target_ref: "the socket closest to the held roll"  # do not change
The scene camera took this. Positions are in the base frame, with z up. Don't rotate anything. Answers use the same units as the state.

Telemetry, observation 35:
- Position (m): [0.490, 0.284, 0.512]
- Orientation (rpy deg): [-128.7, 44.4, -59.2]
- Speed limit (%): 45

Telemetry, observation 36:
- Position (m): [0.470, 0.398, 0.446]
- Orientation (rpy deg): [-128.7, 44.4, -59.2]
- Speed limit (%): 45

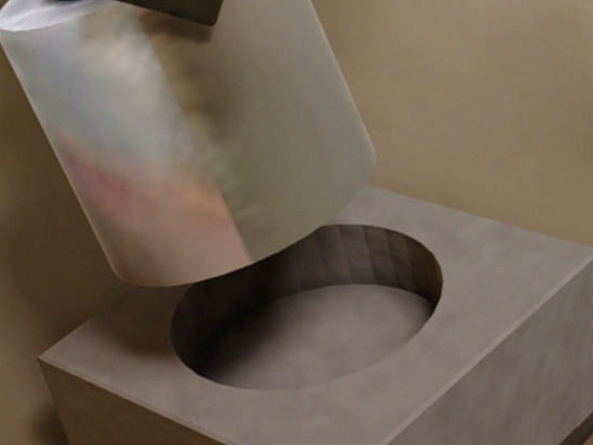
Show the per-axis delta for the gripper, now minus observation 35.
[-0.020, 0.114, -0.066]

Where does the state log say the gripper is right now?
[0.470, 0.398, 0.446]
